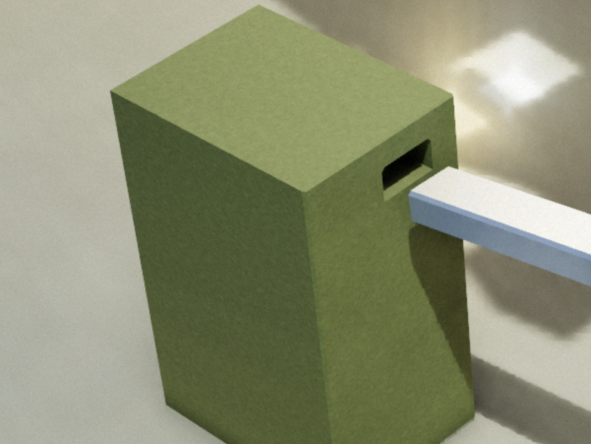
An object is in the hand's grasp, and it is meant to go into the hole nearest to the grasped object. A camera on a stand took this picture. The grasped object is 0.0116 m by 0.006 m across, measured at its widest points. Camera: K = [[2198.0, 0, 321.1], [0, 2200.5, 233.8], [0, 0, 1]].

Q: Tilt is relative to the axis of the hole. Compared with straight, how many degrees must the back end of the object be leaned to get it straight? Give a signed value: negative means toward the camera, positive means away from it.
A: +4°
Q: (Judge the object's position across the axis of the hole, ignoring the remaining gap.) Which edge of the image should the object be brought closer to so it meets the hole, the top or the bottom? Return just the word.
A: top
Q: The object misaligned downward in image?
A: Yes
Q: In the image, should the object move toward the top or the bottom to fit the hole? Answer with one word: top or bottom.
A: top
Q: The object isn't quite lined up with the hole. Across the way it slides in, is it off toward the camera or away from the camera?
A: away
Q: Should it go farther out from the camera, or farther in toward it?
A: Farther in toward the camera, 2.2 mm.
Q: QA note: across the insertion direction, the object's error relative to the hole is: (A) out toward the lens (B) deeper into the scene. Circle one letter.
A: B
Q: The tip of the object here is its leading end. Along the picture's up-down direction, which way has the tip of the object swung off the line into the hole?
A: Downward
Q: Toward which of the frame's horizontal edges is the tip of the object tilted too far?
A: Toward the bottom edge
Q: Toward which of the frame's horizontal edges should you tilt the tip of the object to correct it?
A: Toward the top edge
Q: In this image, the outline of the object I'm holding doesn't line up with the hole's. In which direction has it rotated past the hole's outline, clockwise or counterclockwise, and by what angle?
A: Clockwise, 3°.
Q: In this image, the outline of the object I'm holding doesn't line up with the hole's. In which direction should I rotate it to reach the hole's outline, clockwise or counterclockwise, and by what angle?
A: Counterclockwise, 3°.
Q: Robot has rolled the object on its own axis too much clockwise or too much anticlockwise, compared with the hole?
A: clockwise
